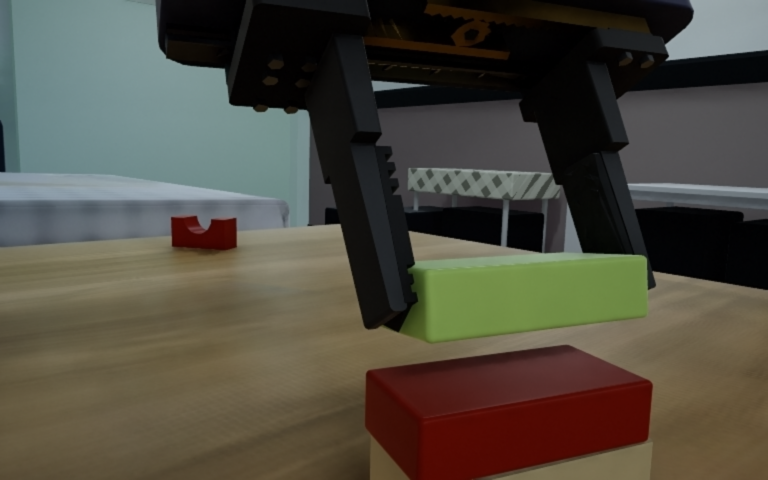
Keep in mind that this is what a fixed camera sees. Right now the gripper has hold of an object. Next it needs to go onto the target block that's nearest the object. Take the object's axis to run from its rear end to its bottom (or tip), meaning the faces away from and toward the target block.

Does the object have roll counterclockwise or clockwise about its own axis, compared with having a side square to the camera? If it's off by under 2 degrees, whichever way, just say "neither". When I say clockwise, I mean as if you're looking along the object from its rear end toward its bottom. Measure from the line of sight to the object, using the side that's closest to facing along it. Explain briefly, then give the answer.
Across its bottom, its midline runs from [396, 334] to [604, 310]
Square to the camera, that would run from [387, 321] to [641, 321]
So it's rolled about 35° counterclockwise
Final answer: Counterclockwise
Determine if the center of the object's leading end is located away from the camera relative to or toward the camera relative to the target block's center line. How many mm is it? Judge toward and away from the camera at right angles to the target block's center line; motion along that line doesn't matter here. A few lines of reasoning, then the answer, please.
Bottom at [509, 321], target block at [507, 374]
Gap along the axis ≈ 10.7 mm
Pushed straight on, it lands at [506, 364]
Its miss has a component of 10.4 px away from the camera
Scale that way ≈ 1.43 px/mm
Offset = 10.4 / 1.43 = 7.3 mm
Final answer: Away, 7.3 mm
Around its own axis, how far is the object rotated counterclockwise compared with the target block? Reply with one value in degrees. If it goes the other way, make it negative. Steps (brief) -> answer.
Across its bottom, its midline runs from [396, 334] to [604, 310]
Matched to the target block, that would run from [395, 333] to [605, 310]
So it's rolled about 1° counterclockwise
Final answer: +1
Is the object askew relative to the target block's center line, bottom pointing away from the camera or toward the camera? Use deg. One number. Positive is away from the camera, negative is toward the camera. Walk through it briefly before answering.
Bottom at [509, 321]
10 mm back along its center line: [507, 280]
If it were straight, that would be at [511, 280]
The difference has a component of 0.9 px away from the camera
At about 0.82 px/mm, that's 0.9 / 0.82 = 1.1 mm
Its rear end leans asin(1.1 / 10) = 6° that way, so its bottom points toward the camera
Final answer: -6
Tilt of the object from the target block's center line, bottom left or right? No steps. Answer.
Right
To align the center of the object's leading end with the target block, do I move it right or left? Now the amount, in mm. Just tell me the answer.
Right, 0.4 mm
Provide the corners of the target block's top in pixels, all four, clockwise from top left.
[362, 368], [567, 342], [657, 380], [420, 421]
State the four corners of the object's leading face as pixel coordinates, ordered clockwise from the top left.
[370, 325], [565, 304], [650, 317], [428, 345]
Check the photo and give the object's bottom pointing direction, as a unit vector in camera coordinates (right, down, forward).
[0.03, 1.00, 0.02]
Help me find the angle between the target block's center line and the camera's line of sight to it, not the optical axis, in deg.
70 degrees
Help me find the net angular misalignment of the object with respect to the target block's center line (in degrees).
8 degrees
